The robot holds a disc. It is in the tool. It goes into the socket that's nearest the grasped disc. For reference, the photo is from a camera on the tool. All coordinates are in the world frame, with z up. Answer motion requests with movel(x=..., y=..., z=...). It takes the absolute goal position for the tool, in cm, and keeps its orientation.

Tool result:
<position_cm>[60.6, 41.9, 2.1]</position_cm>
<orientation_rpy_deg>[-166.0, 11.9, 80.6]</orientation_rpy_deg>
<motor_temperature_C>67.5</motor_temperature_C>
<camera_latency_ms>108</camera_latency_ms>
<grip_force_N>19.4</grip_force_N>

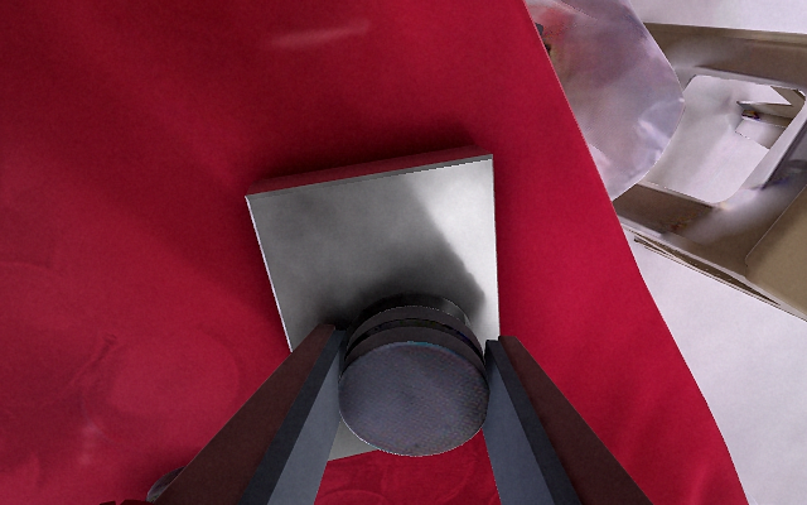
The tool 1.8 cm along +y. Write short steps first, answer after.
Now at [60.6, 41.9, 2.1]
Move by [0.0, 1.8, 0.0]
x: 60.6 + 0.0 = 60.6
y: 41.9 + 1.8 = 43.7
z: 2.1 + 0.0 = 2.1
Final answer: movel(x=60.6, y=43.7, z=2.1)
